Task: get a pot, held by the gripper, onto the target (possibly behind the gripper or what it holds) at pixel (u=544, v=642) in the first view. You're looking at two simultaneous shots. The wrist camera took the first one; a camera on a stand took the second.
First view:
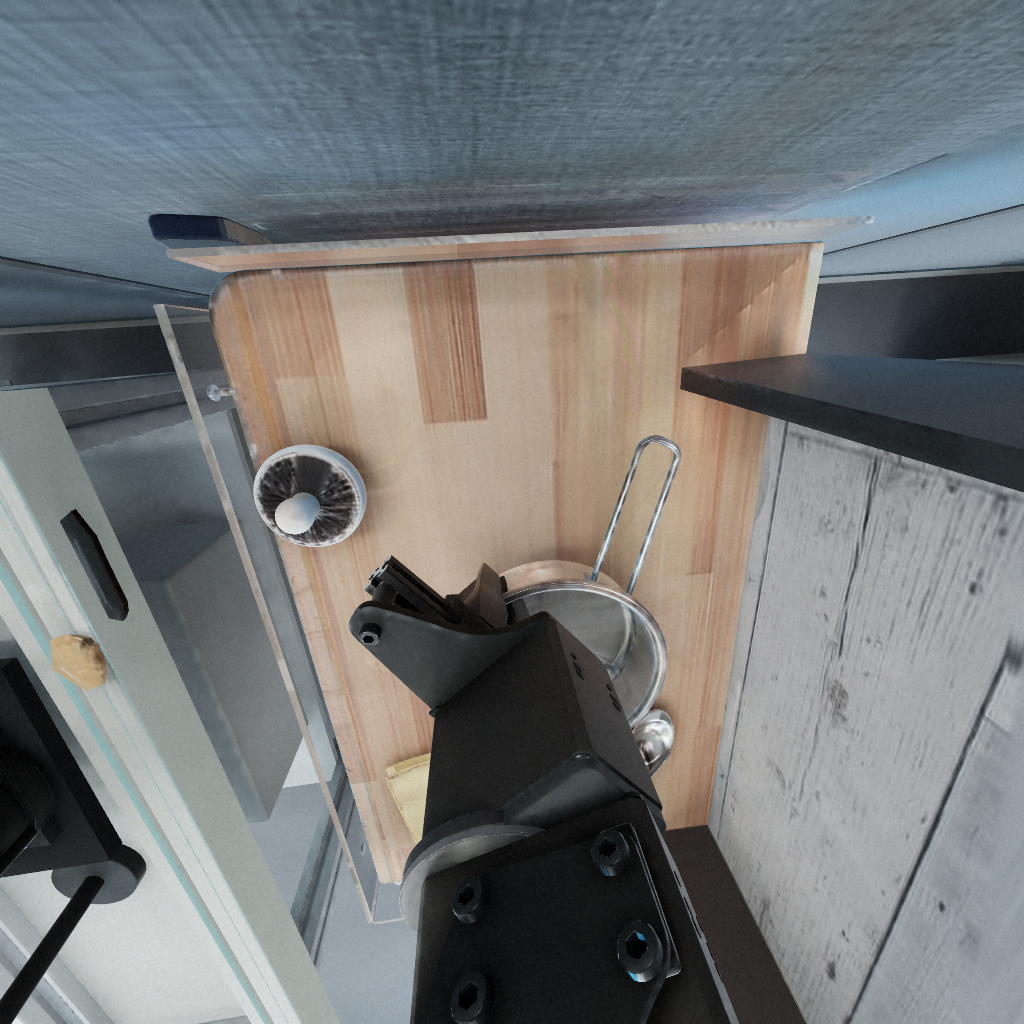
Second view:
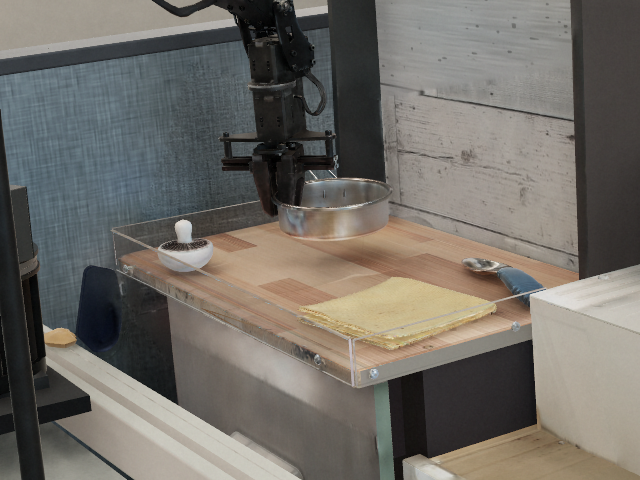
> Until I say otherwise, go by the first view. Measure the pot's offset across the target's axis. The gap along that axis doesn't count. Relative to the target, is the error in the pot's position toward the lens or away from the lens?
Toward the lens
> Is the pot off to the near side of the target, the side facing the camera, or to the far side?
near
